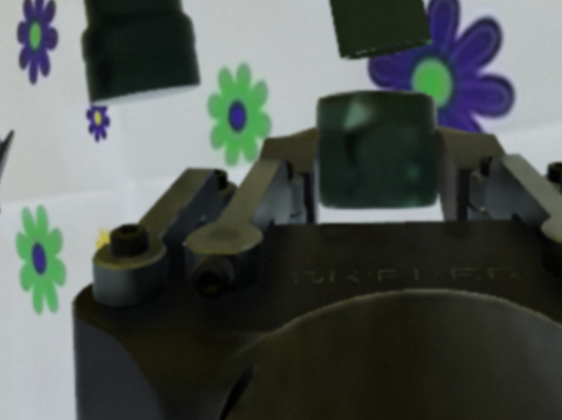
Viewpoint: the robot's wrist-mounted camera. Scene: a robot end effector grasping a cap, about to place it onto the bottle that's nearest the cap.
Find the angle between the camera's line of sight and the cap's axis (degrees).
84.8°

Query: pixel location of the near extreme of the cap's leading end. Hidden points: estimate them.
(374, 89)

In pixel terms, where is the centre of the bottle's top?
(387, 50)

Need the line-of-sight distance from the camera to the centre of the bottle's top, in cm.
22.4 cm

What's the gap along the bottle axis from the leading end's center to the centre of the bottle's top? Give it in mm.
10.8 mm

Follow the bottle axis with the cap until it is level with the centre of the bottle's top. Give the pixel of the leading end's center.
(367, 54)

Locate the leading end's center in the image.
(375, 94)

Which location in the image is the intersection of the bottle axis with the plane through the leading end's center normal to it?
(395, 90)

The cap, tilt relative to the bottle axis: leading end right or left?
right

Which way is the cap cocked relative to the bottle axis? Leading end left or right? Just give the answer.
right

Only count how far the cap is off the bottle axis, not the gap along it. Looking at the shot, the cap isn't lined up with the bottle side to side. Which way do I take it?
Right

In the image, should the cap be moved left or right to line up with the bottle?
Right

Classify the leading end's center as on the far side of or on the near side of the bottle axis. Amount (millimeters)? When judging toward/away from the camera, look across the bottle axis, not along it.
Unclear from this view: probably between 17.0 mm to the near side and 5.0 mm to the far side. I'd look again from closer, or from another side.

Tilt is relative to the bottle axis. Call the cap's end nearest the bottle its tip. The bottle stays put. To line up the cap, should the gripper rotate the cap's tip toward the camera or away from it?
Rotate the tip 3.1° toward the camera.
